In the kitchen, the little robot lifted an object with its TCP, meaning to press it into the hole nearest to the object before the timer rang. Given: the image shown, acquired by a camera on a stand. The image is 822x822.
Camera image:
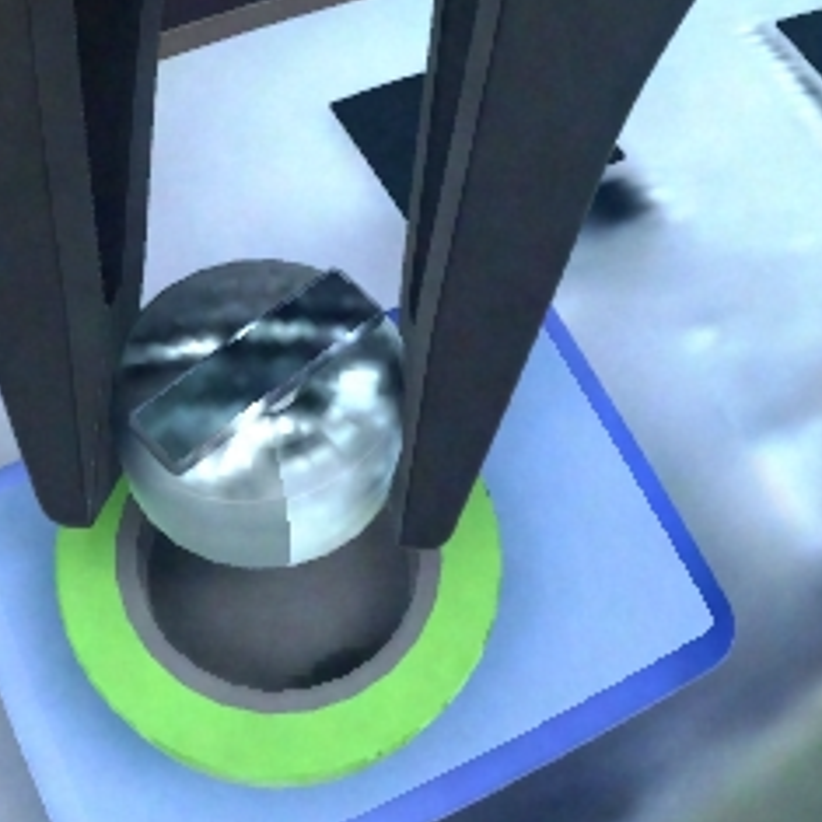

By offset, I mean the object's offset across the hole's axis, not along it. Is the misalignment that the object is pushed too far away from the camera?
Yes
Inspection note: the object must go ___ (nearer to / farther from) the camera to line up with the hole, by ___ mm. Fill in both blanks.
Nearer to, 8 mm
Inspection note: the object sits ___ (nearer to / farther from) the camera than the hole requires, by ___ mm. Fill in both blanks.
Farther from, 8 mm
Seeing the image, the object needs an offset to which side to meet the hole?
The right
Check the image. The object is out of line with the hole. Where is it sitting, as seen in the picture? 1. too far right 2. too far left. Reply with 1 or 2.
2
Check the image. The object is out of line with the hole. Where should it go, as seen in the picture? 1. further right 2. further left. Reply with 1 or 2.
1
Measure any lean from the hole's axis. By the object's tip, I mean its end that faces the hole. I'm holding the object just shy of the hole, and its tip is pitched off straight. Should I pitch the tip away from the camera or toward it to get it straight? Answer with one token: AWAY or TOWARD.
AWAY
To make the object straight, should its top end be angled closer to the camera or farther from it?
It should be angled closer to the camera.
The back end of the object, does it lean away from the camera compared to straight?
Yes
